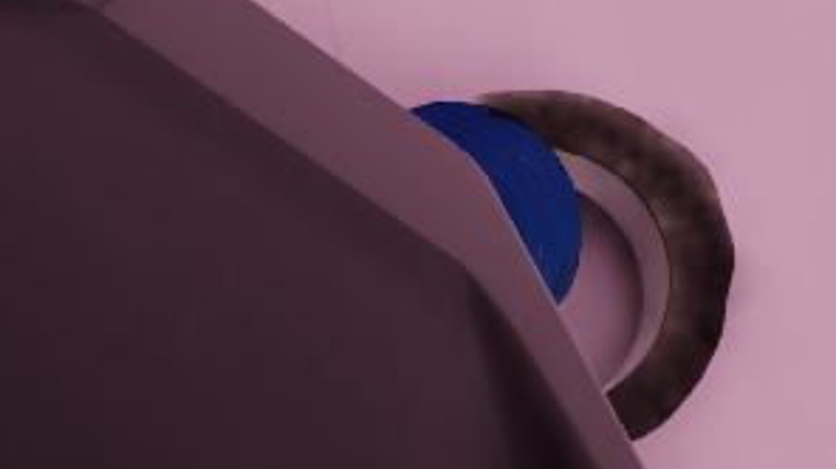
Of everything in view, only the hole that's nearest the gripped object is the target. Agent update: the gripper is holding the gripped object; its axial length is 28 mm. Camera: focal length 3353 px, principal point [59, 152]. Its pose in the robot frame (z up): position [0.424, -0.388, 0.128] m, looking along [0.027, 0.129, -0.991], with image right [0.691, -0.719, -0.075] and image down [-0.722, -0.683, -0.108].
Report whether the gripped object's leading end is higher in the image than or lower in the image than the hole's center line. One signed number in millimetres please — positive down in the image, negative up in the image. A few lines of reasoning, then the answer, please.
Bottom at [462, 224], hole at [538, 277]
Gap along the axis ≈ 3.8 mm
Pushed straight in, it lands at [457, 234]
Its miss has a component of 43.4 px up in the image
Scale that way ≈ 29.72 px/mm
Offset = 43.4 / 29.72 = 1.5 mm
=> -1.5

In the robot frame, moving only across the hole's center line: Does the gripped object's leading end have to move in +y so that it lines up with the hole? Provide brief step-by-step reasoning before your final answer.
Move right ≈ 2.7 mm, along [0.69, -0.72, 0.00]
Move down in the image ≈ 1.5 mm, along [-0.72, -0.69, 0.00]
y: 2.7 × -0.72 + 1.5 × -0.69 = -3.0 mm
=> No

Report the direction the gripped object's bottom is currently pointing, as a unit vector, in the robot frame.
[0.43, -0.14, -0.89]

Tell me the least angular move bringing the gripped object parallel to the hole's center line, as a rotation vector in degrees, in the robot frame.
[8, 25, 0]

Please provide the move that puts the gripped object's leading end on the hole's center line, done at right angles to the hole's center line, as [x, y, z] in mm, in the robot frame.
[0.8, -2.9, 0.0]
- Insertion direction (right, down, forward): [0.07, 0.11, 0.99]
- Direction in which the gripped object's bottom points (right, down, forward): [0.46, -0.12, 0.88]
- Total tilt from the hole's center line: 27°
